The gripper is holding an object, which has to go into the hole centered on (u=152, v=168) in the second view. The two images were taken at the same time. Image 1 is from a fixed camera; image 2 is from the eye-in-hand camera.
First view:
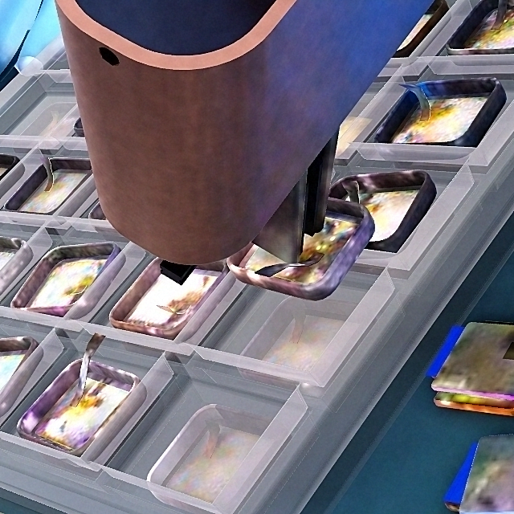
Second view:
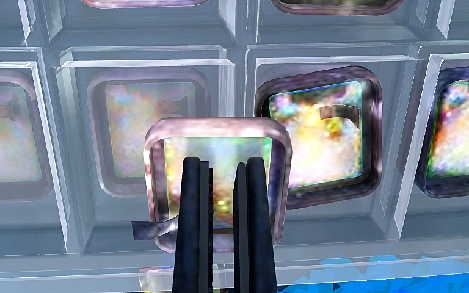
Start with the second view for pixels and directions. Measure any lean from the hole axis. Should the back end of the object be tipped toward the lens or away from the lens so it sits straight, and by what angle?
Toward the lens, 8°
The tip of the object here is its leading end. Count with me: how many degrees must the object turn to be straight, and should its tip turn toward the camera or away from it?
8 degrees, away from the camera.
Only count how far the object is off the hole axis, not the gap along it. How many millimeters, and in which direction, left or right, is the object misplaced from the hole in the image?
19 mm, right
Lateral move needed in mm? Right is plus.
-19 mm
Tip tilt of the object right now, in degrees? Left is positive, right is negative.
-3°
